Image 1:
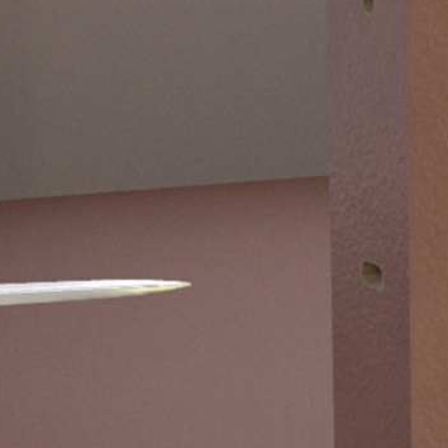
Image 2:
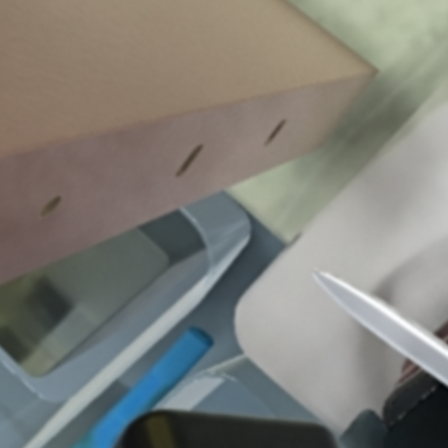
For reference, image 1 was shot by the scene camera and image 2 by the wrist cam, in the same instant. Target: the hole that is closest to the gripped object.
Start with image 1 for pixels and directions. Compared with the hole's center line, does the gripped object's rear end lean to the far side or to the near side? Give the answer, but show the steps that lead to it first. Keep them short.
Leading end at [190, 284]
20 mm back along its center line: [55, 291]
If it were straight, that would be at [53, 300]
The difference has a component of 2.4 px to the near side
At about 2.48 px/mm, that's 2.4 / 2.48 = 1.0 mm
Its rear end leans asin(1.0 / 20) = 3° that way, so its leading end points to the far side
=> near side
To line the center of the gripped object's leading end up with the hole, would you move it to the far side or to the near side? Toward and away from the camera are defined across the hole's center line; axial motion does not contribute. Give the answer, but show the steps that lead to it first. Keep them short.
Image 1: leading end at [190, 284], hole at [372, 275]
Image 2: leading end at [313, 271], hole at [189, 160]
Let g be the gap along the axis, d the offset away from image 1's camera, and s the offset downward in image 1
s ≈ -1.6 mm
In image 1 it looks 24.7 mm out along the axis: 0.91 g + 0.42 d = 24.7
In image 2 it looks 2.8 mm across the axis (down is positive): 0.82 d - 0.57 s = 2.8
Solving: g = 26.1 mm, d = 2.3 mm
=> near side
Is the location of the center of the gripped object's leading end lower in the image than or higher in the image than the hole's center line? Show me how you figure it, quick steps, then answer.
Leading end at [190, 284], hole at [372, 275]
Gap along the axis ≈ 26.2 mm
Pushed straight in, it lands at [364, 264]
Its miss has a component of 11.5 px toward the top of the picture
Scale that way ≈ 7.2 px/mm
Offset = 11.5 / 7.2 = 1.6 mm
=> higher
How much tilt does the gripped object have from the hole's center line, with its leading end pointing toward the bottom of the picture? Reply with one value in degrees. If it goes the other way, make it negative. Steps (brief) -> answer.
Leading end at [190, 284]
20 mm back along its center line: [55, 291]
If it were straight, that would be at [53, 300]
The difference has a component of 8.1 px toward the top of the picture
At about 7.43 px/mm, that's 8.1 / 7.43 = 1.1 mm
Its rear end leans asin(1.1 / 20) = 3° that way, so its leading end points toward the bottom of the picture
=> 3
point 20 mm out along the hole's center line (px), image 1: [239, 290]
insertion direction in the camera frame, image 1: [0.94, -0.12, 0.32]
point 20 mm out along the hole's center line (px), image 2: [293, 235]
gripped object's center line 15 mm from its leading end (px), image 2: [388, 323]
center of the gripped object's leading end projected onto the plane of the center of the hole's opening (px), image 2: [177, 174]
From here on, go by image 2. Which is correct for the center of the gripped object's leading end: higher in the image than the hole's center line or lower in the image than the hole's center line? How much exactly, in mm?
2.8 mm lower
